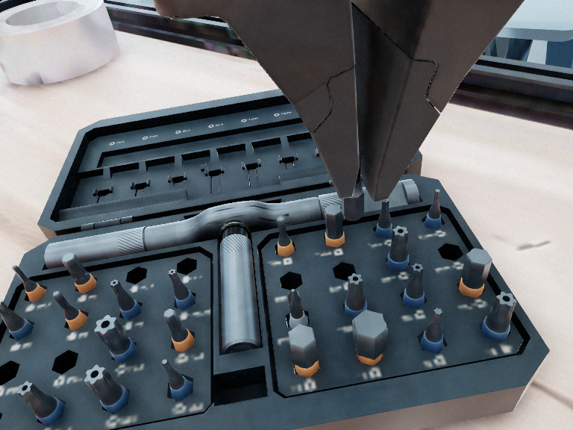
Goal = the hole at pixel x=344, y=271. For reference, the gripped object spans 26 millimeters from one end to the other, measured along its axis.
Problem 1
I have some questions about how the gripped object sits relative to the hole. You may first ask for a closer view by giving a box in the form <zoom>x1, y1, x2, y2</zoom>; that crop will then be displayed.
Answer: <zoom>290, 150, 440, 300</zoom>
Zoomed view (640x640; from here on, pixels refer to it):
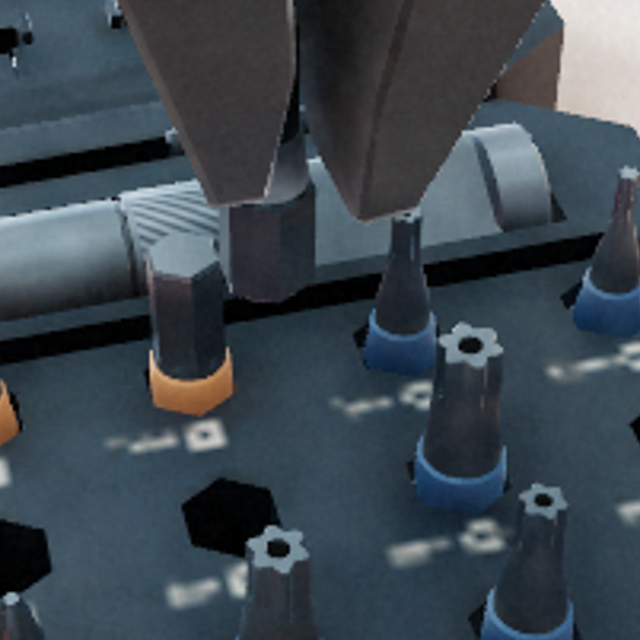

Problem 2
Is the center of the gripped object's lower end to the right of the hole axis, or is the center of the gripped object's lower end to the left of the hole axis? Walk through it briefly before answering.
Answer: Leading end at (266, 277), hole at (232, 516)
Gap along the axis ≈ 16.0 mm
Pushed straight in, it lands at (270, 421)
Its miss has a component of 41.2 px right
Scale that way ≈ 12.75 px/mm
Offset = 41.2 / 12.75 = 3.2 mm
=> right

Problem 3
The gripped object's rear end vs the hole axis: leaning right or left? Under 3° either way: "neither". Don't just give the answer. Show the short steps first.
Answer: Leading end at (266, 277)
10 mm back along its center line: (266, 174)
If it were straight, that would be at (264, 174)
The difference has a component of 2.1 px right
At about 14.12 px/mm, that's 2.1 / 14.12 = 0.1 mm
Its rear end leans asin(0.1 / 10) = 1° that way, so its leading end points left
=> neither

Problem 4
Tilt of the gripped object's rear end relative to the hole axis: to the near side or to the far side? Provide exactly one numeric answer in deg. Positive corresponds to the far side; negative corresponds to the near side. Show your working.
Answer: If it were straight, the gripped object would be seen about 47° from end-on
It's seen about 47° from end-on
Its rear end leans 47 - 47 = 0°
=> 0

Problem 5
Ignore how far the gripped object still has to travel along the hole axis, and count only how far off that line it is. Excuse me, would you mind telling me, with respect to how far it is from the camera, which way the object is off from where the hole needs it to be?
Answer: Too far from the camera

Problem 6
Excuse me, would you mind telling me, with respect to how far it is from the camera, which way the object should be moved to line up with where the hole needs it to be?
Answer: Nearer the camera
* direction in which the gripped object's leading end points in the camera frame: [0.10, 0.74, 0.67]
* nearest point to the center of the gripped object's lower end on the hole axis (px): (225, 372)
